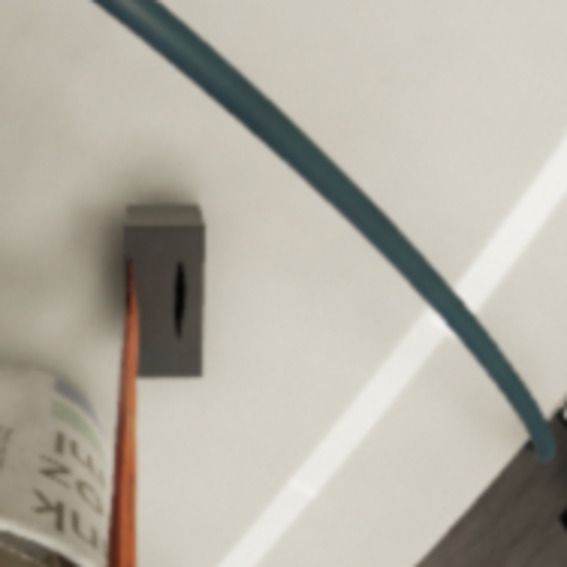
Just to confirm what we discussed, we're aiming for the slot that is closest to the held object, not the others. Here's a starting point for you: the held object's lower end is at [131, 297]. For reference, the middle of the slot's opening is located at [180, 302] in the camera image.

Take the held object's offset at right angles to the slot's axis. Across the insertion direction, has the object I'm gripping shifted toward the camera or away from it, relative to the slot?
It has shifted toward the camera.

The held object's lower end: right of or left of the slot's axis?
Left

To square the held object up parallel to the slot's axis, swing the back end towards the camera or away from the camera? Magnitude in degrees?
2° away

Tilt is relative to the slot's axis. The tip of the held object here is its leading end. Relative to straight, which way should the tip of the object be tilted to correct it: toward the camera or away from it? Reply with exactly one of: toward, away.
toward
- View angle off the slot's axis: 21°
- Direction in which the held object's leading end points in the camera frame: [-0.02, -0.42, 0.91]
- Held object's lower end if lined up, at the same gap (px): [180, 304]
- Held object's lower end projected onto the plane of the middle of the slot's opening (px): [131, 295]
